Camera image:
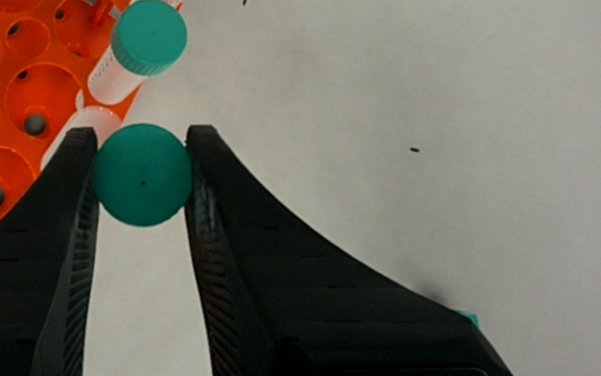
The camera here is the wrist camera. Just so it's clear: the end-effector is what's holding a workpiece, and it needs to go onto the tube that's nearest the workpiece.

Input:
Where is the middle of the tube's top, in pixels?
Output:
(95,137)
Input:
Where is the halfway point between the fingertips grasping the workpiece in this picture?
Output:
(141,157)
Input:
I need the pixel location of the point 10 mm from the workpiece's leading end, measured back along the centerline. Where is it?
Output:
(142,173)
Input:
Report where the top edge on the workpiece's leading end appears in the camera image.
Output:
(141,129)
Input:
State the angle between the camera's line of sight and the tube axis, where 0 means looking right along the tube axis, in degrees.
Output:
14
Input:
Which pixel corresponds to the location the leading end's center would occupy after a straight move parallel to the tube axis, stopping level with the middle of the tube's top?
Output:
(123,183)
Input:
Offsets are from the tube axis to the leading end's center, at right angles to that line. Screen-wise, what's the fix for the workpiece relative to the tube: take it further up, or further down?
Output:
Take it further up on the screen.
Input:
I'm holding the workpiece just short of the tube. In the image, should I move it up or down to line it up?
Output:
up
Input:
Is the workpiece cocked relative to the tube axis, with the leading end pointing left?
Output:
no
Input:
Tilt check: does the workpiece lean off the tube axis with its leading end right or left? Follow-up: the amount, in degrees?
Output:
14° right
